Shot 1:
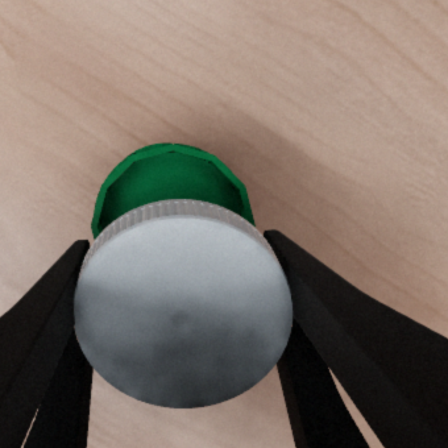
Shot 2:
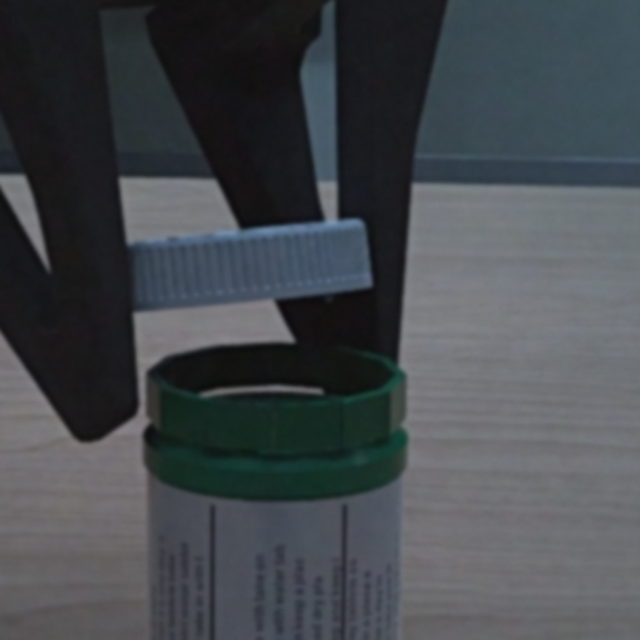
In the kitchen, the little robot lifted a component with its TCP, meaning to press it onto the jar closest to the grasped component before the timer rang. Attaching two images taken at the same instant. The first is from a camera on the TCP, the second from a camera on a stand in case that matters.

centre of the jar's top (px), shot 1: [172, 227]
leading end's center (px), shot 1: [179, 295]
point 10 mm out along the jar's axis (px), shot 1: [174, 234]
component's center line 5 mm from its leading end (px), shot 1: [180, 308]
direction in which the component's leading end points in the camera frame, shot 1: [0.06, -0.31, 0.95]
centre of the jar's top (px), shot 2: [276, 371]
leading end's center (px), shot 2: [224, 300]
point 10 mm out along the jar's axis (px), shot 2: [276, 300]
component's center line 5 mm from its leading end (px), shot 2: [220, 264]
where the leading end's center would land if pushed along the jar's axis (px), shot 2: [224, 352]
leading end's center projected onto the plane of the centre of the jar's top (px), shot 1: [176, 285]

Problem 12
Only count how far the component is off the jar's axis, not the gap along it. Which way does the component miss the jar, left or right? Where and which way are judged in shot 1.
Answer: right

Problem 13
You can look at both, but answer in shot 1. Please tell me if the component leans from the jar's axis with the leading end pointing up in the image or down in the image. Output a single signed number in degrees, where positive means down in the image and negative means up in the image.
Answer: -13

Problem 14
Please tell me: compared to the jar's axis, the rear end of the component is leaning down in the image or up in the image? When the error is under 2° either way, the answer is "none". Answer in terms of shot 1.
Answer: down

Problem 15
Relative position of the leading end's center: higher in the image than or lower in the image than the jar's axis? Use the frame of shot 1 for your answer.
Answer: lower

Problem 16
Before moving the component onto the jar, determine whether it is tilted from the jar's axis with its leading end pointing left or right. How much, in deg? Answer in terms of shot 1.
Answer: right, 1°
